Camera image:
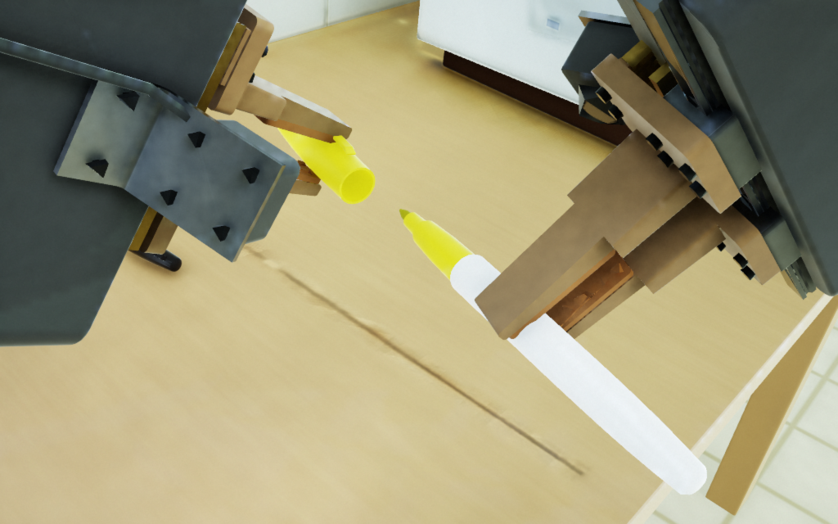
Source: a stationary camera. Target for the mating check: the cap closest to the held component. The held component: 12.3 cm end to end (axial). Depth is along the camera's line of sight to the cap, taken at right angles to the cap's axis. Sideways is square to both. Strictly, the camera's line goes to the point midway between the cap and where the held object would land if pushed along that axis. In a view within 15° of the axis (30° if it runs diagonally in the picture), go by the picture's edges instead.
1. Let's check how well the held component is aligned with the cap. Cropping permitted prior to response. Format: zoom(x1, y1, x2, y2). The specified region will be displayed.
zoom(290, 160, 460, 330)
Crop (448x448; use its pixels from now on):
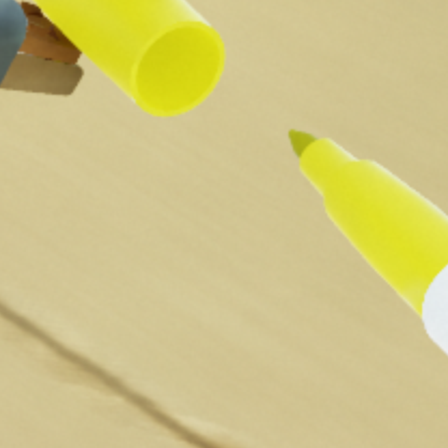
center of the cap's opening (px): [178, 69]
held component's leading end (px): [291, 133]
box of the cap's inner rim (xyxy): [136, 26, 219, 110]
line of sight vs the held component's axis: 45 degrees
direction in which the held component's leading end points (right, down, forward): [-0.54, -0.52, 0.66]
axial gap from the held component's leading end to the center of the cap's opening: 16 mm
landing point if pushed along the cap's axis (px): [225, 70]

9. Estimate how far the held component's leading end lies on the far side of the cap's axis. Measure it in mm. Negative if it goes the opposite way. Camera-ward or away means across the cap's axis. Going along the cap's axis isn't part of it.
6
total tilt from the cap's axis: 1 degree
